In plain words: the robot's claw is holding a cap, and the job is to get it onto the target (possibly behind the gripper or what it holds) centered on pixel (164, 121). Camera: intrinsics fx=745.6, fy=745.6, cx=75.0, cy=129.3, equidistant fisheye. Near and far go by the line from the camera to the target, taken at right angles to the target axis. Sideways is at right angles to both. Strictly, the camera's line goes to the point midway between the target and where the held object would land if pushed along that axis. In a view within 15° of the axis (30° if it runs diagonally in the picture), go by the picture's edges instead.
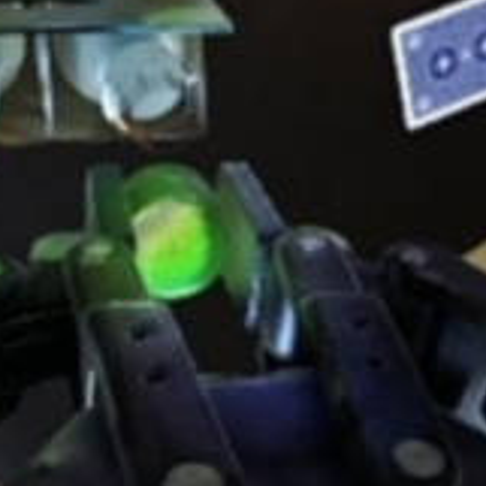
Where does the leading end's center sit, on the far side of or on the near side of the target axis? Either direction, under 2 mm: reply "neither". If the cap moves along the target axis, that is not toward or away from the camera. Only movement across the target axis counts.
Far side

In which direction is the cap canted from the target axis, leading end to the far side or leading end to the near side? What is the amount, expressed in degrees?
Far side, 4 deg

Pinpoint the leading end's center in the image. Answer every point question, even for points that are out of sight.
[162, 214]

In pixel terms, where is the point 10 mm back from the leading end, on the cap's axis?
[169, 234]

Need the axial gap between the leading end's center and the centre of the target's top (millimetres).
31.8 mm

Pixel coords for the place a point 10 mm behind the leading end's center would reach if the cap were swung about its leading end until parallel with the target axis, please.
[170, 236]

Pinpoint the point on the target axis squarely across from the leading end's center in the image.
[192, 175]

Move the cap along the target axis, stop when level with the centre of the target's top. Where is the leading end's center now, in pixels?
[139, 155]
